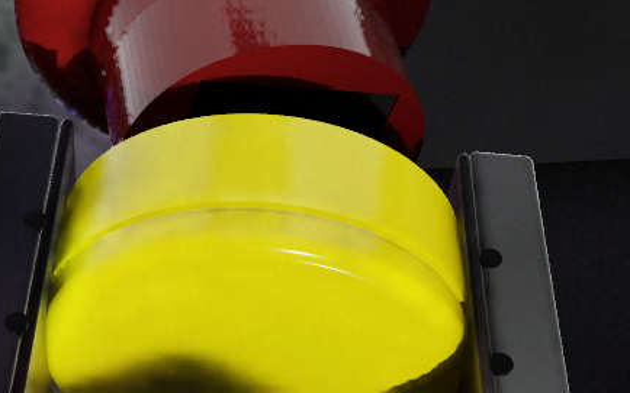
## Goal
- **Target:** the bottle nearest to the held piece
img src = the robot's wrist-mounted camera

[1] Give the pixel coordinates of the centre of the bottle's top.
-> [271, 159]
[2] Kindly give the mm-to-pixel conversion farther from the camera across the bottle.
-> 6.2
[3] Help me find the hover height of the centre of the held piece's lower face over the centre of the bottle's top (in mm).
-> 8.0 mm
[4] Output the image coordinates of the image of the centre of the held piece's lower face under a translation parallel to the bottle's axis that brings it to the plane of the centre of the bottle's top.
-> [244, 184]
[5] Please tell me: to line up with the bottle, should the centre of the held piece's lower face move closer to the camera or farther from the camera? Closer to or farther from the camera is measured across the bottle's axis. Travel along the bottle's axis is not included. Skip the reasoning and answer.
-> Closer
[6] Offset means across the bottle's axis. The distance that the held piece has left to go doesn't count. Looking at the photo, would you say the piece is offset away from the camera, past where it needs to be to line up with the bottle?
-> Yes
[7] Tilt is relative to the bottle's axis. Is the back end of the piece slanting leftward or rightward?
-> It slants leftward.
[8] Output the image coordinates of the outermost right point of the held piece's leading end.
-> [459, 234]
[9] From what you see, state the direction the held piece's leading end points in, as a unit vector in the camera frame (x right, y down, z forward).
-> [0.08, -0.71, 0.70]
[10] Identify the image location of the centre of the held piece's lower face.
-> [258, 245]
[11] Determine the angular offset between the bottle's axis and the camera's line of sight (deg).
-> 50 deg
